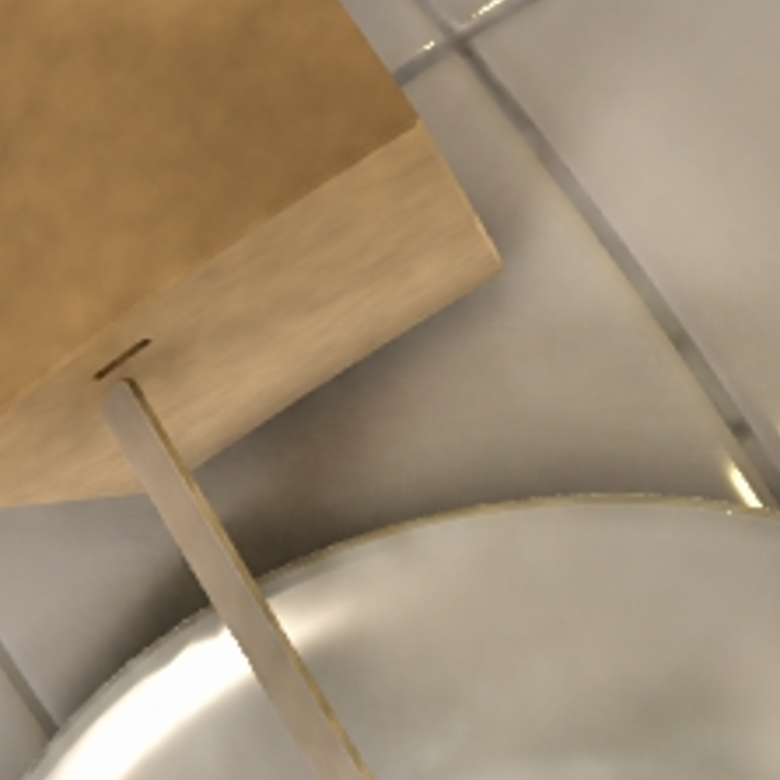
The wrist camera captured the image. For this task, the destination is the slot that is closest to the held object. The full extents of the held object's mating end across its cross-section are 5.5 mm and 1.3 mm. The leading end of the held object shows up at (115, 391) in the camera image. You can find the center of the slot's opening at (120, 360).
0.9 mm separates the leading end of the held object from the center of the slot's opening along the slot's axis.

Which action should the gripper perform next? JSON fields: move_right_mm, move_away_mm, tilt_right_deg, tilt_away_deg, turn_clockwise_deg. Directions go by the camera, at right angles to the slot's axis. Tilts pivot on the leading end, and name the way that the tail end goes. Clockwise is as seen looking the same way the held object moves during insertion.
{"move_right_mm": 1.9, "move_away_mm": -5.2, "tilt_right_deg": 0, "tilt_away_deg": 6, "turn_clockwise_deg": 27}
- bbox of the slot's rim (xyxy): [87, 338, 153, 380]
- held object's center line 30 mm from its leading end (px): (272, 662)
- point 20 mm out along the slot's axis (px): (230, 546)
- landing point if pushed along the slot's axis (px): (110, 384)
